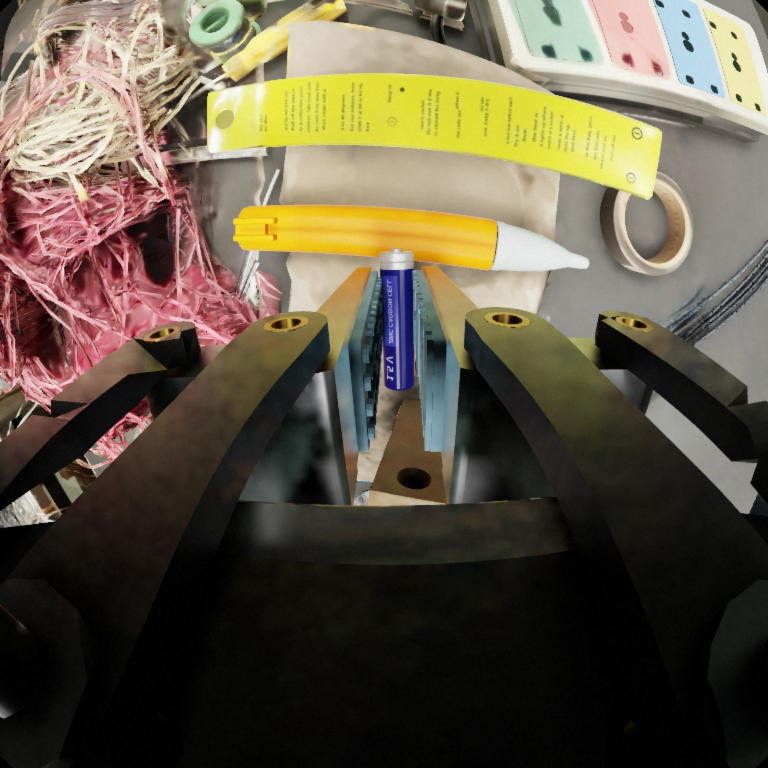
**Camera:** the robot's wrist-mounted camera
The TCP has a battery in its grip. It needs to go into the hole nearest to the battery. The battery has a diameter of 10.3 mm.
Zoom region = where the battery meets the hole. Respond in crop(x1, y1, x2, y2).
crop(180, 190, 510, 520)
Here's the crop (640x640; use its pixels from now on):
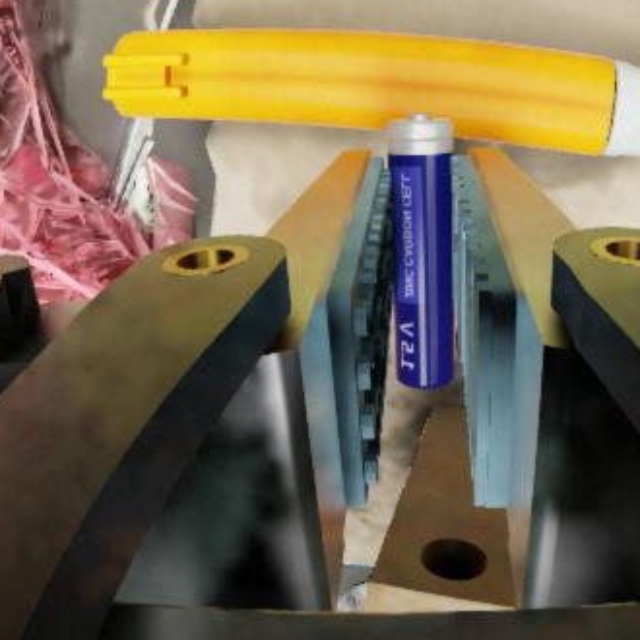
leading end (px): (426, 378)
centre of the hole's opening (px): (454, 558)
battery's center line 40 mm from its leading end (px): (420, 141)
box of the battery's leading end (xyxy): [396, 366, 455, 390]
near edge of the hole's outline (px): (452, 580)
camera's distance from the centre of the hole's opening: 13.3 cm
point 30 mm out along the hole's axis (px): (477, 414)
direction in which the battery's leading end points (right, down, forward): [0.04, 0.92, 0.40]
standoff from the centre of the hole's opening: 32 mm
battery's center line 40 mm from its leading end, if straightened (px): (451, 143)
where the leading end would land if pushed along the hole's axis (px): (408, 530)
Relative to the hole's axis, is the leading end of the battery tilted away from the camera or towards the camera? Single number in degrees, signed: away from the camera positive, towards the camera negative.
1
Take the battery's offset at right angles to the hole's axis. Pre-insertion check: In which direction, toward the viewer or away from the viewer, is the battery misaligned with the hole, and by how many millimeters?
Away from the viewer, 7 mm
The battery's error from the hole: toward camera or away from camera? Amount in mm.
Away from camera, 7 mm.
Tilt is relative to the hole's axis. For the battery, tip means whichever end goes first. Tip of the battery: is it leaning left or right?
Right.
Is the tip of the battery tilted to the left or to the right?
The tip is tilted to the right.
